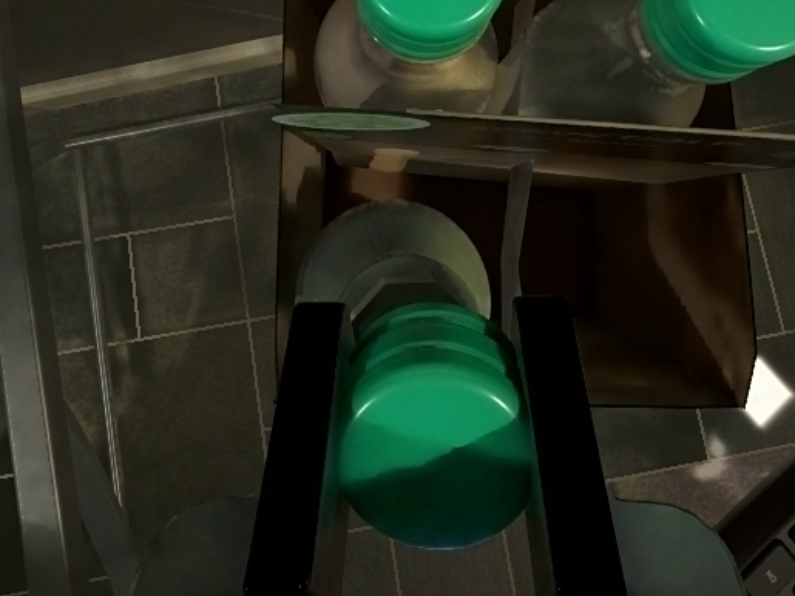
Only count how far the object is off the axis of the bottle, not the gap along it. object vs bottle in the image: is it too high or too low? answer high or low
low
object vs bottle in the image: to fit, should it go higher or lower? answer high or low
high
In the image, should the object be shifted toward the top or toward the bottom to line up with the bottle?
Toward the top
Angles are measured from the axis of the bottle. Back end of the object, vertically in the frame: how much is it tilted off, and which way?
21°, down
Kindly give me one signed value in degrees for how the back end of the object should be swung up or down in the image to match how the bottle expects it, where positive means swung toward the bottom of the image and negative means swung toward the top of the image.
-21°
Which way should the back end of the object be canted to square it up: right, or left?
It should be canted right.
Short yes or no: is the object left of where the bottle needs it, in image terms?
No
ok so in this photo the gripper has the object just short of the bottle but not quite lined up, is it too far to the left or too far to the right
too far to the right
